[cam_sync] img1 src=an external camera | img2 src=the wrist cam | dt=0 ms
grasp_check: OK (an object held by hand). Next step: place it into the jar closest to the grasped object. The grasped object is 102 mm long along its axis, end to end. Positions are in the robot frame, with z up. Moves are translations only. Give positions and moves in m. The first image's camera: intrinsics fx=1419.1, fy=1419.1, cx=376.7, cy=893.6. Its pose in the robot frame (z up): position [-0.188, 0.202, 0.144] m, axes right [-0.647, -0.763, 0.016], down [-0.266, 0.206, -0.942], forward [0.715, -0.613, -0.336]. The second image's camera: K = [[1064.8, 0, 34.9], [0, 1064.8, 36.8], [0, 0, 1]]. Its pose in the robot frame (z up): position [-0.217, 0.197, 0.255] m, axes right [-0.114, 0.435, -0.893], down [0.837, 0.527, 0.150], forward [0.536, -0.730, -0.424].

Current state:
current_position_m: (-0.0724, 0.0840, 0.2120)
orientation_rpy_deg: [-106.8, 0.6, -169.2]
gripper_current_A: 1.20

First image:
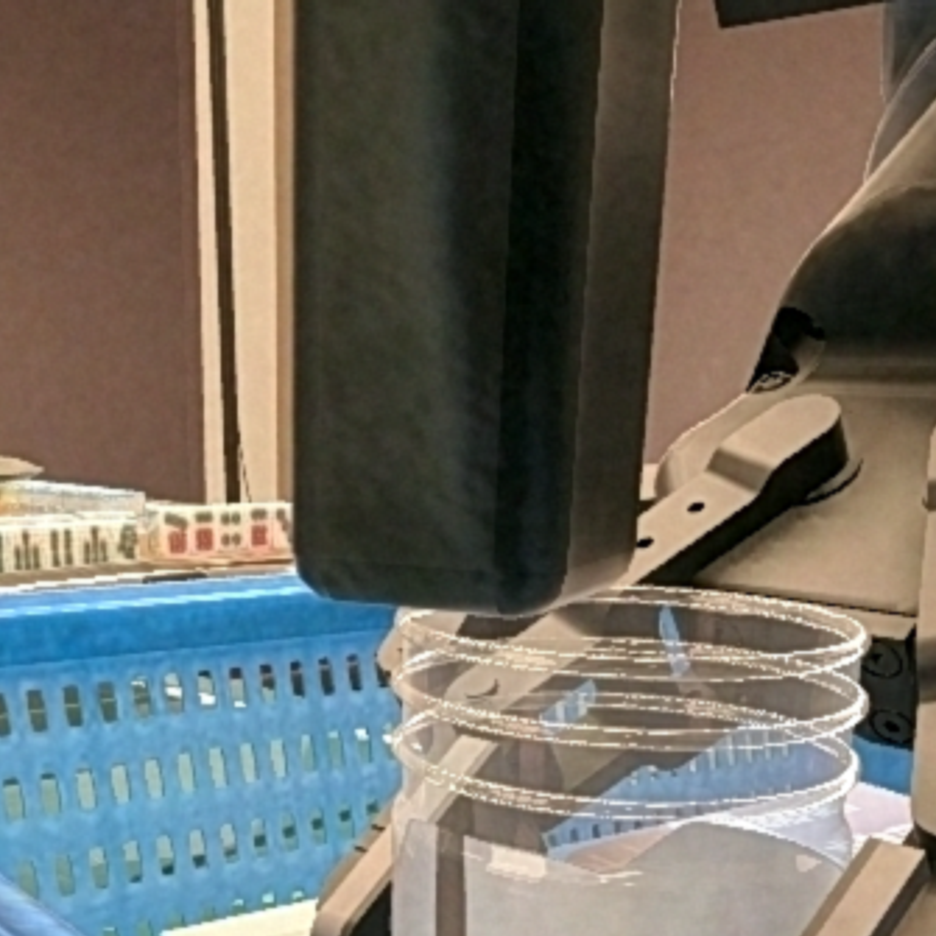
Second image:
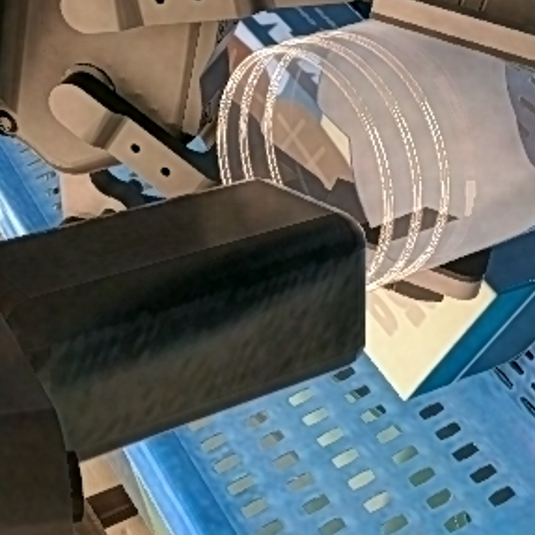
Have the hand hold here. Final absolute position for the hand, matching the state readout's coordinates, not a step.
(-0.0724, 0.0840, 0.2120)
